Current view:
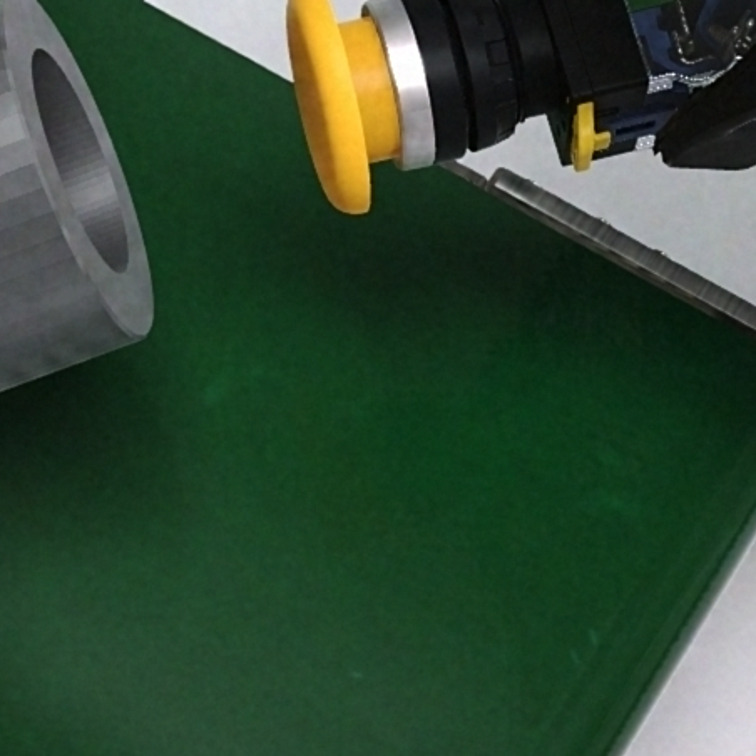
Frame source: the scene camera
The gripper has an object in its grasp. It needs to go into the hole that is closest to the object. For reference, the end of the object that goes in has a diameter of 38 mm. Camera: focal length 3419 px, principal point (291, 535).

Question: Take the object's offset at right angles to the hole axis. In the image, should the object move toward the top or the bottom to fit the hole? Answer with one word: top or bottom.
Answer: top

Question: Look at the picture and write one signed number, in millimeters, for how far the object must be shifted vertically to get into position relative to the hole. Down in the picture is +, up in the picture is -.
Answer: -4.3 mm

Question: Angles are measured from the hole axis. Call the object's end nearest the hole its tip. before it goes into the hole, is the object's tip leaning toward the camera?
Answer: yes

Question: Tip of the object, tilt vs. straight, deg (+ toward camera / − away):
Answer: 14°

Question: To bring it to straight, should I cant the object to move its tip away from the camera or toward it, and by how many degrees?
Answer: Tip away from the camera, 14°

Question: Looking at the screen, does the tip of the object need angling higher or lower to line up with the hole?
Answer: Lower
